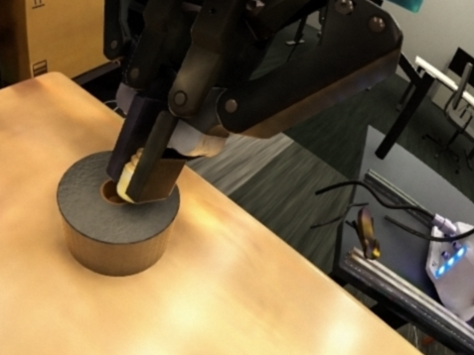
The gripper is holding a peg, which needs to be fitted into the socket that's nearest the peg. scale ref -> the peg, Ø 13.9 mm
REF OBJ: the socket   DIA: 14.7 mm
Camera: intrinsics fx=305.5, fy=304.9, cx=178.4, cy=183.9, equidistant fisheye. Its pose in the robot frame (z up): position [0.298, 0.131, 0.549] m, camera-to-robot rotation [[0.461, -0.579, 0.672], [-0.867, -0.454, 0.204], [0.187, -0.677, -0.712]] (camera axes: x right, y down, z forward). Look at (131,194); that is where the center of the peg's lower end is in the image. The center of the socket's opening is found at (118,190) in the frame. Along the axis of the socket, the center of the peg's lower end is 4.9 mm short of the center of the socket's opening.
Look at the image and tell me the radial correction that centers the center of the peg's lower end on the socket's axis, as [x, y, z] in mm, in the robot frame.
[2.3, 7.9, 0.0]
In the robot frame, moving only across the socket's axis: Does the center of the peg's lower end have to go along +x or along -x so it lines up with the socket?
+x
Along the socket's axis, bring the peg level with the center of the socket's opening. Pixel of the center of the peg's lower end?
(130,201)
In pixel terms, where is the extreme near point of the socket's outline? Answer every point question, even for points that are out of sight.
(117,203)
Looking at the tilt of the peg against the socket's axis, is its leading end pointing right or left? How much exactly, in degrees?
left, 14.1°
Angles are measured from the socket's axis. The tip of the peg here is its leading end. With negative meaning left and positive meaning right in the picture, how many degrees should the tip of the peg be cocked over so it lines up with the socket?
14.1°
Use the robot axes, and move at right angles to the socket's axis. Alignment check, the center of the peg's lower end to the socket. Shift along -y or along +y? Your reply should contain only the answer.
+y
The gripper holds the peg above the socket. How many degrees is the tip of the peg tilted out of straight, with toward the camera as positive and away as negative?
+18.3°
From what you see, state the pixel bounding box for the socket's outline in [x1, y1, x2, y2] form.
[102, 178, 134, 203]
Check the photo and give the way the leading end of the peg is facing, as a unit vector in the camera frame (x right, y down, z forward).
[-0.39, 0.82, 0.41]
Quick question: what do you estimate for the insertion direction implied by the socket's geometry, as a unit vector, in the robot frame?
[0.00, 0.00, -1.00]
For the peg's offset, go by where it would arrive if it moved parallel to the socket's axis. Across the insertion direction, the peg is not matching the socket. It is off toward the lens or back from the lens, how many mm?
Toward the lens, 6.0 mm.
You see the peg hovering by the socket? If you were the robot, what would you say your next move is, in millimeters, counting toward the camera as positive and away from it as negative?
-6.0 mm
